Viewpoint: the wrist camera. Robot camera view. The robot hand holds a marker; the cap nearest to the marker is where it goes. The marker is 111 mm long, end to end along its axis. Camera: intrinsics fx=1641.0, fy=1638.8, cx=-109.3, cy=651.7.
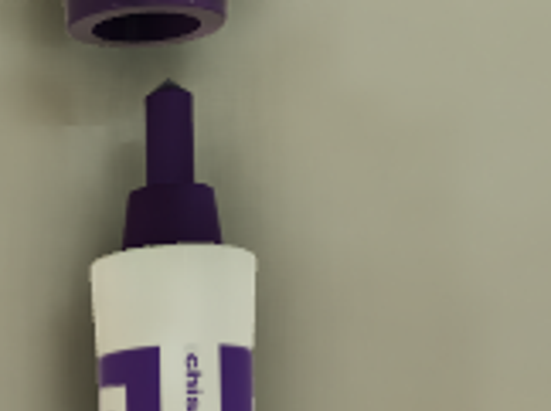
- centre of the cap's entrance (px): [145, 27]
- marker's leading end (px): [168, 78]
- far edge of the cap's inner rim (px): [146, 42]
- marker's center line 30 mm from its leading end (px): [174, 365]
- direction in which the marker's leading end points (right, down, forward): [-0.03, -1.00, -0.02]
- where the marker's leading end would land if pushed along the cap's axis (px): [167, 30]
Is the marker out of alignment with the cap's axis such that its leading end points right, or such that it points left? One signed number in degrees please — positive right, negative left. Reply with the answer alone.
-1.1
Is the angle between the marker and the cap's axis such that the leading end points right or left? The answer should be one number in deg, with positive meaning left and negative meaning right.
1.1
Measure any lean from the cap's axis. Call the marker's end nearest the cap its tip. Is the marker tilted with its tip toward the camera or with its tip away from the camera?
It's tilted 4.1° with its tip away from the camera.
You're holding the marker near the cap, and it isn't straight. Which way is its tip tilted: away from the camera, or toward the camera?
away
